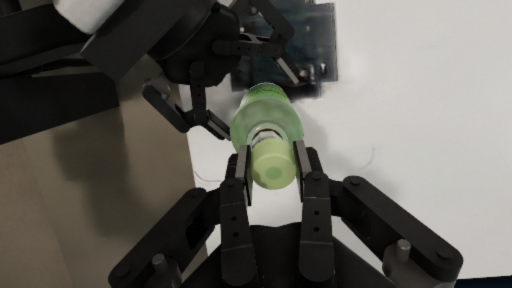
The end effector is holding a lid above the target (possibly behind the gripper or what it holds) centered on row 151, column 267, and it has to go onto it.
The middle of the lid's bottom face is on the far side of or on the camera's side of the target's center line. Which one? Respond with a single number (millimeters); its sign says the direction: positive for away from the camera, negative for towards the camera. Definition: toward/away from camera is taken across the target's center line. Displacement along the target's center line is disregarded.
-0.5
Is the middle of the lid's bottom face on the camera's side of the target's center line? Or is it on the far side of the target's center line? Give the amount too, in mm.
Camera's side, 0.5 mm
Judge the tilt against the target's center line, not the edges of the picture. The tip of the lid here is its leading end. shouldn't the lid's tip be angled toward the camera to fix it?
no
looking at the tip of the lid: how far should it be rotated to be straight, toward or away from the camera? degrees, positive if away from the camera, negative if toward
+16°
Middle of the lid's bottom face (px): (272, 156)
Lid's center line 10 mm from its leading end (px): (273, 165)
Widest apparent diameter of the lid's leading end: 44 px
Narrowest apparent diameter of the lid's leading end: 36 px
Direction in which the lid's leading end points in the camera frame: [0.01, -0.53, 0.85]
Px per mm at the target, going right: 1.4
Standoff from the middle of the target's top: 13.8 mm
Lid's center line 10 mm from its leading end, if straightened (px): (273, 161)
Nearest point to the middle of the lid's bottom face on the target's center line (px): (268, 157)
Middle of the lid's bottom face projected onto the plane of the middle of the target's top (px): (271, 150)
